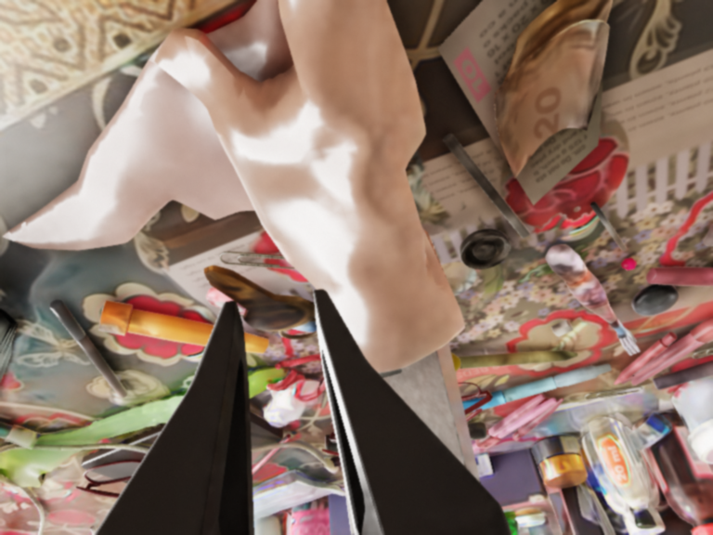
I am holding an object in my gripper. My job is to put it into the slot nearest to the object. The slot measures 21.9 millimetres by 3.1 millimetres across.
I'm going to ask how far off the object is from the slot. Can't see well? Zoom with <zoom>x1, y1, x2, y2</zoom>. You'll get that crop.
<zoom>150, 160, 500, 510</zoom>
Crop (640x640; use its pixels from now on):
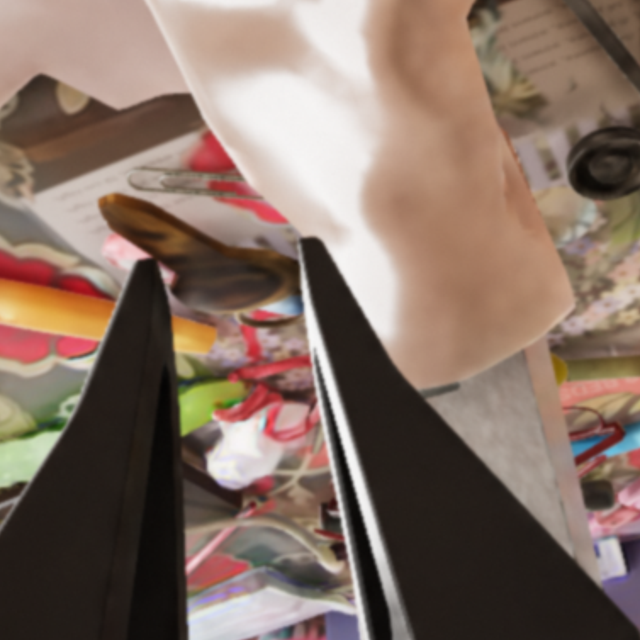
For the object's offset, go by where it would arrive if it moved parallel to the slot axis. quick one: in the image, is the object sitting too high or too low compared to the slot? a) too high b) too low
b
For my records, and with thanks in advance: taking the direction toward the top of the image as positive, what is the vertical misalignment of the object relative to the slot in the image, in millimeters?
-3.3 mm
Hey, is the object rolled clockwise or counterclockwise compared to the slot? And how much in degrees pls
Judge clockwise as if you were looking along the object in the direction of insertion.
Counterclockwise, 1.2 degrees
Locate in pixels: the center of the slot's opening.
[419, 394]
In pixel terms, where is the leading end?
[299, 320]
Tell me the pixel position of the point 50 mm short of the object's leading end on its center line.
[131, 216]
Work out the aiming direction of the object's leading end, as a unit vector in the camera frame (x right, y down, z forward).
[0.37, 0.39, 0.85]
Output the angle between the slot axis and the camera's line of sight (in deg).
21.7 degrees
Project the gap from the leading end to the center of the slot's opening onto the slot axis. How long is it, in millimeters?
79.3 mm
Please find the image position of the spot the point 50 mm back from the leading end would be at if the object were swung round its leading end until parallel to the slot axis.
[134, 215]
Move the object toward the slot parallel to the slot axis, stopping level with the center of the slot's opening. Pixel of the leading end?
[433, 406]
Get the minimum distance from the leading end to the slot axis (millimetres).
4.9 mm
